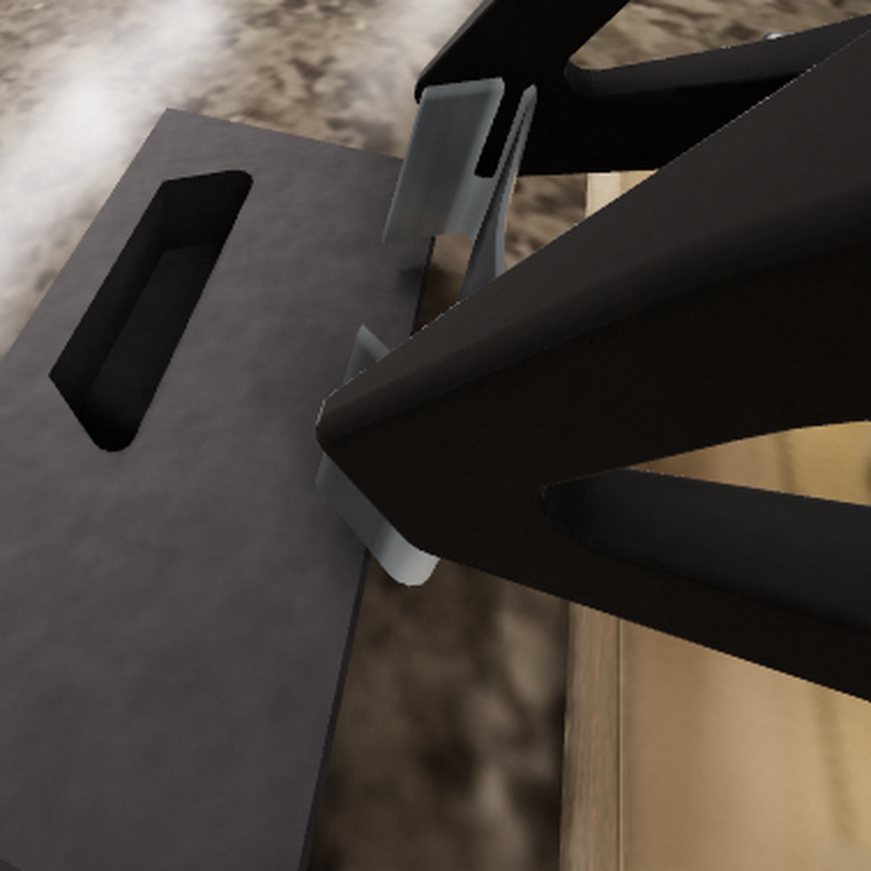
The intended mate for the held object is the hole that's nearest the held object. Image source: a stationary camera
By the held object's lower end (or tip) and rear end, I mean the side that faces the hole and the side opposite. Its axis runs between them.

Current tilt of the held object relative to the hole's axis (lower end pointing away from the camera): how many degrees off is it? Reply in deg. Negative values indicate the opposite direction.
0.4
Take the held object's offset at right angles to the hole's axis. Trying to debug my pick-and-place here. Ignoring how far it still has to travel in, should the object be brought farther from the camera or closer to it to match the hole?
Farther
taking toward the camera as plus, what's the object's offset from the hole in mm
+10 mm
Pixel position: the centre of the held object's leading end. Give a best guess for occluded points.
[405, 363]
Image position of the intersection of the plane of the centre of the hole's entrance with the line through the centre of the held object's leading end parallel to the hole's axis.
[401, 378]
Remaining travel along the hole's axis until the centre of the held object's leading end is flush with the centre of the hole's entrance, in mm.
3 mm
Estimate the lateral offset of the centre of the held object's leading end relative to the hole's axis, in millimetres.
31 mm
